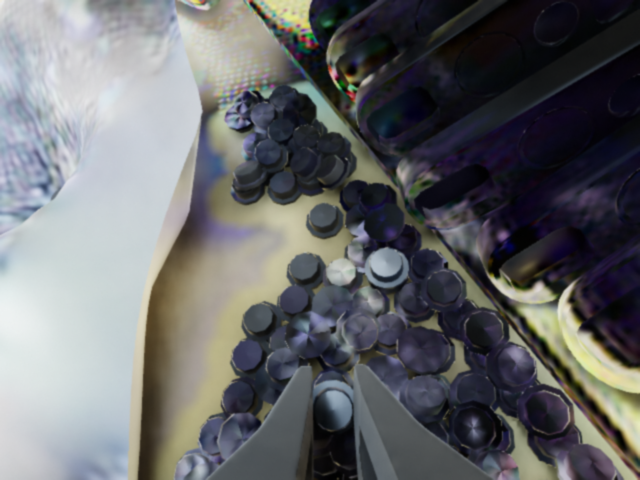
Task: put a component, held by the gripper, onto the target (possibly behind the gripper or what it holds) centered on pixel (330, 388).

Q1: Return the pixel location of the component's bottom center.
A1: (332, 406)

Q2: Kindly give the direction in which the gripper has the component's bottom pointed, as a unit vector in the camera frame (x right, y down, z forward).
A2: [-0.01, 0.18, 0.98]

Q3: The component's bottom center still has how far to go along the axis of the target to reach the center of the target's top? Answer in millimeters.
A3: Can't tell exactly when looking along the axis: about 5 to 20 mm. A look from the side would help.

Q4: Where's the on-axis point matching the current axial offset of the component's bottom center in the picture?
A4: (326, 383)

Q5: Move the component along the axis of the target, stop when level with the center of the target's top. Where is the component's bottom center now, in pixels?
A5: (337, 410)

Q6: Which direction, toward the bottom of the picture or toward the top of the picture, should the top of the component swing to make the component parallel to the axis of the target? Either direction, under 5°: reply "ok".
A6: up

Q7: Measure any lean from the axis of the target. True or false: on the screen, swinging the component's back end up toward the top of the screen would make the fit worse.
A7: False

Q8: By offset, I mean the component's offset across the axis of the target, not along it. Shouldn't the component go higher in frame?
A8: Yes

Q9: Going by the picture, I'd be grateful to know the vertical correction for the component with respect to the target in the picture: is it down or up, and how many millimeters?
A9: Up, 5.7 mm

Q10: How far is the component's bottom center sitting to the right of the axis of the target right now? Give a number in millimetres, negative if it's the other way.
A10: 1.6

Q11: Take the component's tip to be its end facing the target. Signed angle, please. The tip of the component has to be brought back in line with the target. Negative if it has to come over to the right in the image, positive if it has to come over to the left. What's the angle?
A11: -10.5°

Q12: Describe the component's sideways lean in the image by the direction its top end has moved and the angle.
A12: Right, 10.5°
